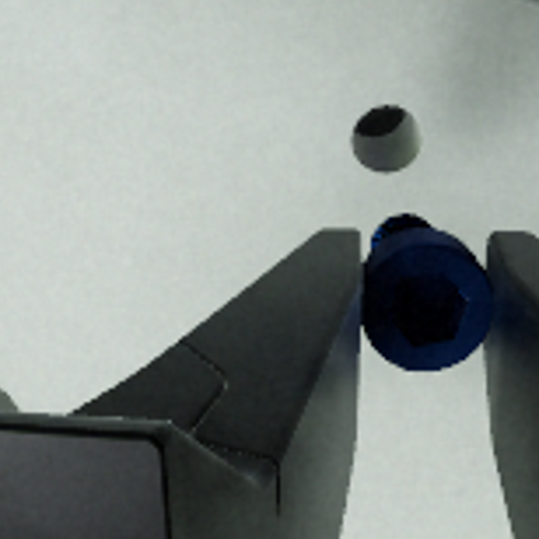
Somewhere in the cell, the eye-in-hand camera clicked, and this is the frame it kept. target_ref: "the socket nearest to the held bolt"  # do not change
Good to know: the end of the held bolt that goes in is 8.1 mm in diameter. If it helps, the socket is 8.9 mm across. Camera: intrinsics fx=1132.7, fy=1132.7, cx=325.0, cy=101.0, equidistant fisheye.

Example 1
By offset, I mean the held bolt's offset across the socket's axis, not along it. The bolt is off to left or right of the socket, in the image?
Left
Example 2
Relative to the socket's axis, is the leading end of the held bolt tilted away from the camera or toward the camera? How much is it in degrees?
Away, 13 degrees
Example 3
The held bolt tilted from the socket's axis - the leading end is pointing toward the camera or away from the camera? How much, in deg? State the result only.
Away, 13 degrees
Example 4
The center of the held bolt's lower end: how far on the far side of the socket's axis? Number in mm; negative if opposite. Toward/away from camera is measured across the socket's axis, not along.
7.3
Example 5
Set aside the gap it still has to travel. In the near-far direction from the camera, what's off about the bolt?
It's too far from the camera.
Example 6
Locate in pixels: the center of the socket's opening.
[387, 139]
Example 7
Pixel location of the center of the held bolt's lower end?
[404, 246]
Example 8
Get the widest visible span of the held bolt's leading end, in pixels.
69 px
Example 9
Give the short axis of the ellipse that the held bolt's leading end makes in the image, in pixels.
67 px
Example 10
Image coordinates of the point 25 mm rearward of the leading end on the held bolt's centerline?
[424, 300]
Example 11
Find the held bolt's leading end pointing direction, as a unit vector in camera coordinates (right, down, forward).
[-0.01, -0.08, 1.00]
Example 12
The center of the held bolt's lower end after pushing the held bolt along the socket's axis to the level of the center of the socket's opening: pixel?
[387, 195]
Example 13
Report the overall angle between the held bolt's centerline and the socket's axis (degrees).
13 degrees
